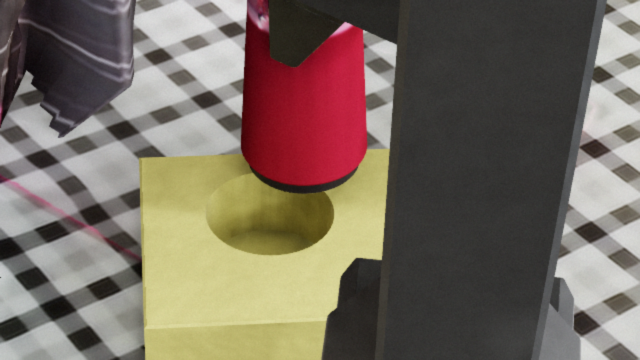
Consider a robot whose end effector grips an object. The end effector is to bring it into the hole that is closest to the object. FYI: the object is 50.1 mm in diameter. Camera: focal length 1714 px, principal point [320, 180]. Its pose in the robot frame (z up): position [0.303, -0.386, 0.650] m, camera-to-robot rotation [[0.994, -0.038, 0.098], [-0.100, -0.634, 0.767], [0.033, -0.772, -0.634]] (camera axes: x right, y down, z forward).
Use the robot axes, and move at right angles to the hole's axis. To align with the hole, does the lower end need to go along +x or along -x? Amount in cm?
-x, 1.49 cm
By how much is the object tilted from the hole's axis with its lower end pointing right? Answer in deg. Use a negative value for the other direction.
1
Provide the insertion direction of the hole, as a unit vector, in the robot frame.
[0.00, 0.00, -1.00]
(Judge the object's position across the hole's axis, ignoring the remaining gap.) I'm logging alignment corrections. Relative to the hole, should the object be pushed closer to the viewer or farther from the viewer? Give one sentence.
It should be pushed closer to the viewer.
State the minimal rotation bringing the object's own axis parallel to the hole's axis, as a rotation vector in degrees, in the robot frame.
[0, 1, 0]
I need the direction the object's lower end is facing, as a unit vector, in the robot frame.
[0.02, 0.00, -1.00]
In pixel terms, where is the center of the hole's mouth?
[269, 212]
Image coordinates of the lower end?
[303, 159]
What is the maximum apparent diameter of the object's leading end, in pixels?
112 px
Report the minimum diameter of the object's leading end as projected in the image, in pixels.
70 px
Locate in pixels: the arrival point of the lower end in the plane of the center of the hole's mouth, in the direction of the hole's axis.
[303, 181]
